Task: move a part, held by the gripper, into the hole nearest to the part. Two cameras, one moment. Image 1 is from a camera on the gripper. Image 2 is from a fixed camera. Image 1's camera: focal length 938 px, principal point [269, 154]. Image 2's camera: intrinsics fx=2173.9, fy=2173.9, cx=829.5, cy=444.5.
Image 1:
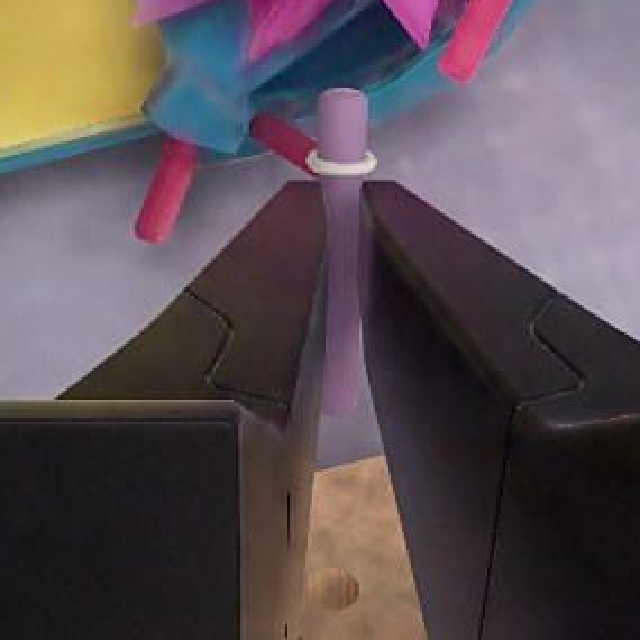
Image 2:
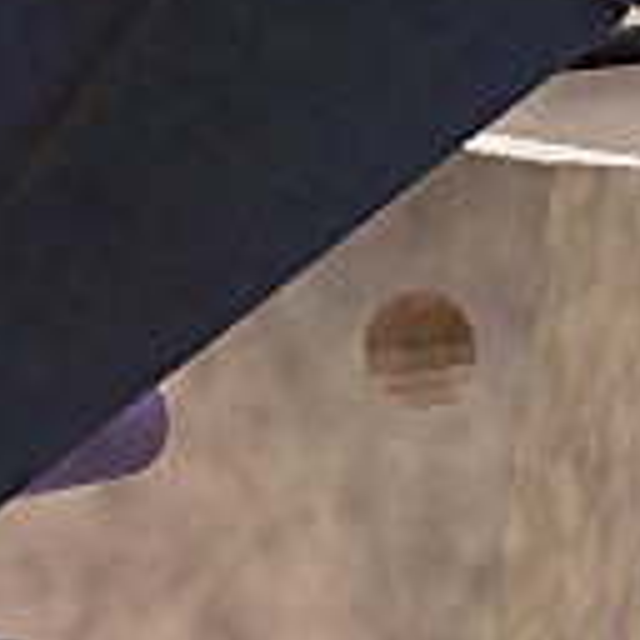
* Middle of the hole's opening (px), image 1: [331, 588]
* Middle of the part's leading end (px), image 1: [334, 408]
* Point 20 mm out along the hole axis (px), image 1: [333, 459]
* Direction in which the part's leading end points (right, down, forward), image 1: [0.00, 0.96, 0.29]
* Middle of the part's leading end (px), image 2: [129, 414]
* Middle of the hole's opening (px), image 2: [419, 352]
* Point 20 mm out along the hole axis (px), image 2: [222, 375]
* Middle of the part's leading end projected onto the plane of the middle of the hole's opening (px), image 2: [404, 377]
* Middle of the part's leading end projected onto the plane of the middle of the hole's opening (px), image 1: [332, 578]
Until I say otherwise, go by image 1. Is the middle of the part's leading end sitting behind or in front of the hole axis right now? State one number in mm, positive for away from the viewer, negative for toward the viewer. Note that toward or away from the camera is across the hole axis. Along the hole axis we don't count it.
1.7
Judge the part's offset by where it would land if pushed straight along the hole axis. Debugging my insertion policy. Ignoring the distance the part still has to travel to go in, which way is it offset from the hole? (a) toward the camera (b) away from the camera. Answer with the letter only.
b
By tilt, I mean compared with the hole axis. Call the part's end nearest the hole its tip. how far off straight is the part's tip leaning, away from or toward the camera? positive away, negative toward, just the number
-2°
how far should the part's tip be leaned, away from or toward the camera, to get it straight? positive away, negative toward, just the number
+2°
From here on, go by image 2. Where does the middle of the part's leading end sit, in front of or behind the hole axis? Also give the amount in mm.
Behind, 1.2 mm
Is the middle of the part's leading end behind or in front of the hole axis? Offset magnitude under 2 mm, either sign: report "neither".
neither
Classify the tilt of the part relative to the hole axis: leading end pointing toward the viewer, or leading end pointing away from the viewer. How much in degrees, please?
Toward, 2°
